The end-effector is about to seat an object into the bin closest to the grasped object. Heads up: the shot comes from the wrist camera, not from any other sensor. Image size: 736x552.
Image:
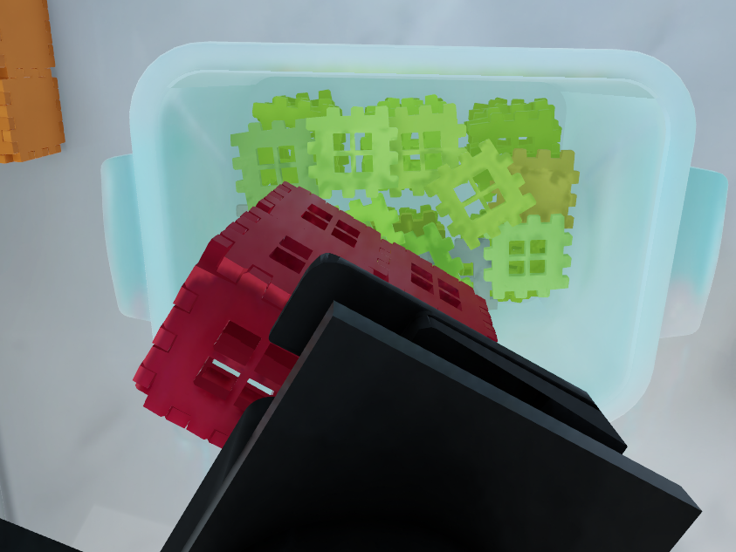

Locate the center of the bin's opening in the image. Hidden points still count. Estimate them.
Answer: (405, 255)
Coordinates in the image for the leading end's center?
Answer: (357, 284)
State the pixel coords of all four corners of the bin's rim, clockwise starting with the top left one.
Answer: (144, 66), (683, 77), (626, 416), (177, 400)
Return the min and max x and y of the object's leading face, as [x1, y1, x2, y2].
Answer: [233, 177, 483, 382]
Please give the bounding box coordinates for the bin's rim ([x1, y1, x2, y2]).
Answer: [144, 66, 683, 416]
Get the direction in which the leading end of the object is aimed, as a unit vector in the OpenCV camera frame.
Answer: [0.06, -0.27, 0.96]
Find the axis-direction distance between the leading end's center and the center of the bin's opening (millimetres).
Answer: 4
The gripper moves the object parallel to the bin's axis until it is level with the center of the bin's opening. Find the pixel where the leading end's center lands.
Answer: (358, 281)
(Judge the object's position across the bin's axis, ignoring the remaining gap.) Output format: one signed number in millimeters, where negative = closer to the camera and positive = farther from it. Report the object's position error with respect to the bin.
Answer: 14
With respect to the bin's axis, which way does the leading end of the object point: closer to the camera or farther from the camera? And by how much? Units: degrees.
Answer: 1 deg farther
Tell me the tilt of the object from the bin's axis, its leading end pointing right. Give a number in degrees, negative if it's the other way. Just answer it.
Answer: 2
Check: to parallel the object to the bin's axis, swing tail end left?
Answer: No
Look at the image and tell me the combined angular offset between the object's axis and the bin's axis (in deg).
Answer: 2
